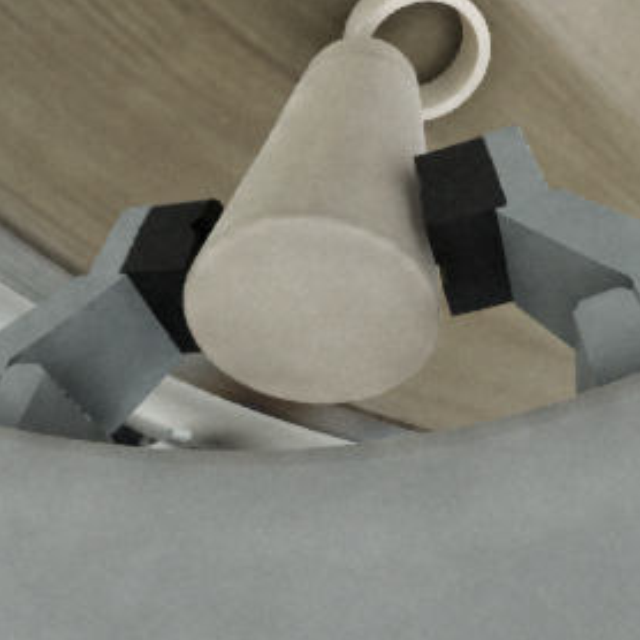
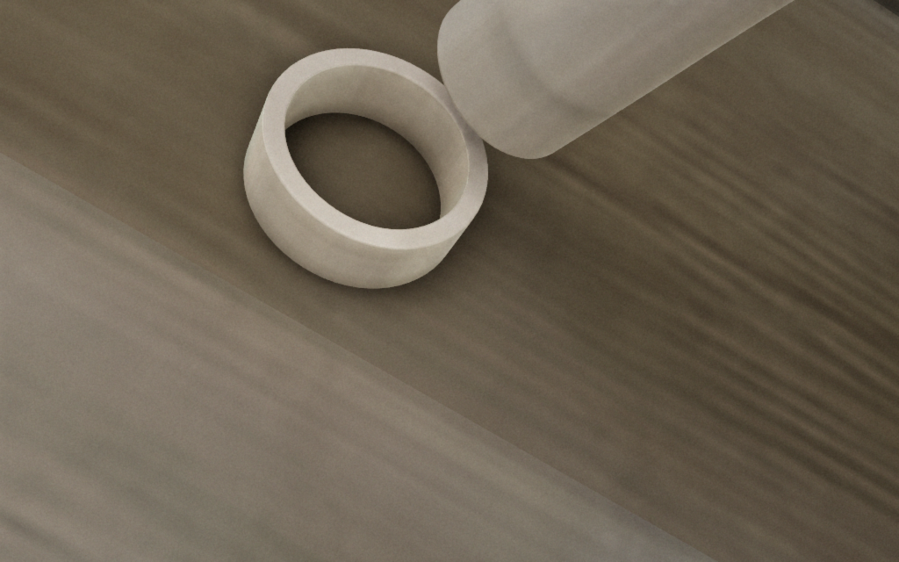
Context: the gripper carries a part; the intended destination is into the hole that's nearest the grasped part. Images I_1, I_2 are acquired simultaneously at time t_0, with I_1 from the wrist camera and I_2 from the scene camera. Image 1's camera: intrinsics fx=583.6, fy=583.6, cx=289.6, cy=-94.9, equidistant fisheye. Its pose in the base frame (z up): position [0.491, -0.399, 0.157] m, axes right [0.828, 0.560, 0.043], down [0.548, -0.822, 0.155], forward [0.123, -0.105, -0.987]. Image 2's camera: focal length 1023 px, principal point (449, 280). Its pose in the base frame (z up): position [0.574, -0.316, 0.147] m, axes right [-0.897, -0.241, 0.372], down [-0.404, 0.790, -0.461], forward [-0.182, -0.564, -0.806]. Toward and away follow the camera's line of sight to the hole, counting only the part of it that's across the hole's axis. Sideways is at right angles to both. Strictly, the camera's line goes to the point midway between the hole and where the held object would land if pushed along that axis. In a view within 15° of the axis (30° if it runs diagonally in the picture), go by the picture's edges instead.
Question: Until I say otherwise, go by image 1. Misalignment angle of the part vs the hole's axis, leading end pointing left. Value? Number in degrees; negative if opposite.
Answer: -7
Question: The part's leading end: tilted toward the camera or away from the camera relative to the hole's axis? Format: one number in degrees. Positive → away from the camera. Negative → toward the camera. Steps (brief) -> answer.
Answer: Leading end at (359, 92)
50 mm back along its center line: (342, 178)
If it were straight, that would be at (402, 217)
The difference has a component of 53.8 px toward the camera
At about 4.38 px/mm, that's 53.8 / 4.38 = 12.3 mm
Its tail end leans asin(12.3 / 50) = 14° that way, so its leading end points away from the camera
Answer: 14
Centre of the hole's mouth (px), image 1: (422, 57)
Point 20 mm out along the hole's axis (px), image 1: (443, 90)
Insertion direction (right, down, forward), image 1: [-0.04, -0.16, 0.99]
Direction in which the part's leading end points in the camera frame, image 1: [0.17, 0.02, 0.99]
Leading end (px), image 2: (504, 79)
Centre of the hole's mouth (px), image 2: (379, 143)
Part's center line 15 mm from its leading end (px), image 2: (565, 35)
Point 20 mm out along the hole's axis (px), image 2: (421, 69)
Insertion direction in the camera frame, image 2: [-0.37, 0.46, 0.81]
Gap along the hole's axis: 13.1 mm
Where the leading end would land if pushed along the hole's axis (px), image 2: (474, 124)
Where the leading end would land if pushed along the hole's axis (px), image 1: (352, 71)
